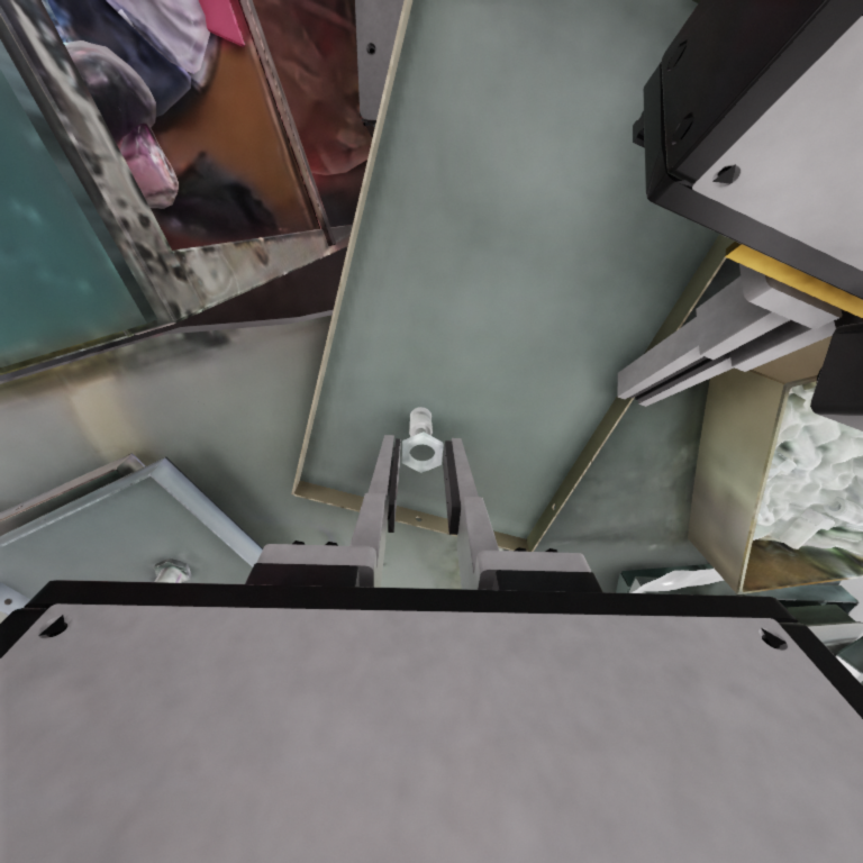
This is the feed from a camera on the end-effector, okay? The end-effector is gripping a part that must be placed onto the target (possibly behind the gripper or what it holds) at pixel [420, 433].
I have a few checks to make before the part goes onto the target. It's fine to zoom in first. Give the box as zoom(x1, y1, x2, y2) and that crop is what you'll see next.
zoom(370, 390, 490, 510)
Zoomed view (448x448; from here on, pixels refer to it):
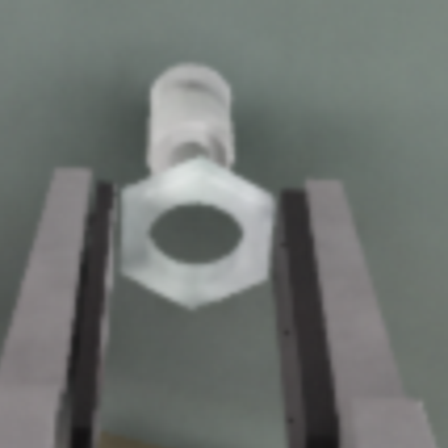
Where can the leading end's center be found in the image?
[196, 225]
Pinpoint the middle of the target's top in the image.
[190, 161]
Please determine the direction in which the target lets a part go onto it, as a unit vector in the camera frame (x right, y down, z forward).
[-0.03, -0.48, 0.88]
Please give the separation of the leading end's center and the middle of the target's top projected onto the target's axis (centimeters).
2.0
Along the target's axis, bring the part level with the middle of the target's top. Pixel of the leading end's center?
[195, 142]
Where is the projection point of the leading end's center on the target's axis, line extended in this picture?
[191, 246]
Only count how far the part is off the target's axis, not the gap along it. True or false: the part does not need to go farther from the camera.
False
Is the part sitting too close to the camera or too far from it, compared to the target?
Too close
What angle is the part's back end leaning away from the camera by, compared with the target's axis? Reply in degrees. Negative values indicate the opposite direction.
+3
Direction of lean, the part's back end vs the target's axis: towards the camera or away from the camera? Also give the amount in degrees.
3° away
